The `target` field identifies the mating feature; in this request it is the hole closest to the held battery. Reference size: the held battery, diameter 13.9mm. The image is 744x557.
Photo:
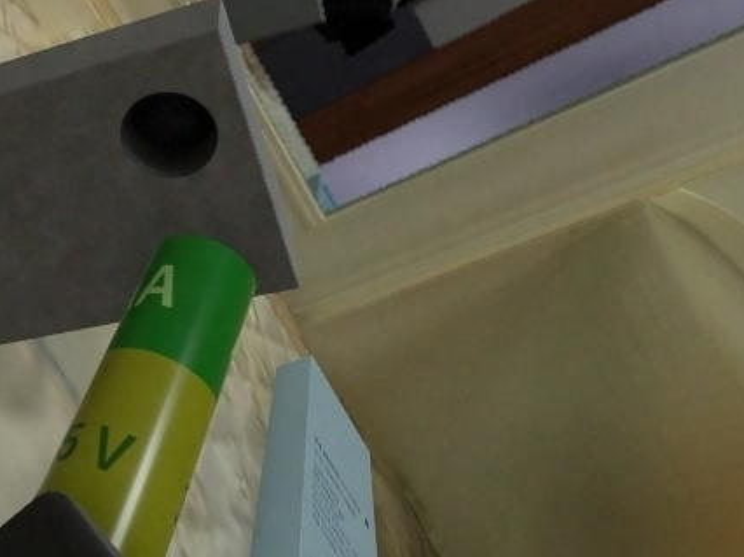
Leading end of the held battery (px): [207, 263]
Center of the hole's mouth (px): [168, 136]
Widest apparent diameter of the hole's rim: 99 px
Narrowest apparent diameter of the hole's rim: 86 px
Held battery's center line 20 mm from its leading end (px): [152, 398]
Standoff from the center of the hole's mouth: 30 mm
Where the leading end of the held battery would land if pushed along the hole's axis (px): [214, 151]
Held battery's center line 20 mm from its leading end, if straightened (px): [200, 384]
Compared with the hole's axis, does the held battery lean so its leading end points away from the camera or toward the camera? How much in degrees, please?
Toward, 14°
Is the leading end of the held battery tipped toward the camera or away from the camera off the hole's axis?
Toward
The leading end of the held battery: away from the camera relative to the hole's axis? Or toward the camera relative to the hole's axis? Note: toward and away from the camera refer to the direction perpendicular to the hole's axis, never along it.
Away
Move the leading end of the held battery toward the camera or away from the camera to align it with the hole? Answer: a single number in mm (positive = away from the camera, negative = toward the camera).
-2
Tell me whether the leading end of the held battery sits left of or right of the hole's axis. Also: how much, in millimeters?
Right, 8 mm
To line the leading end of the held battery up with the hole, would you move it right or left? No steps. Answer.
Left
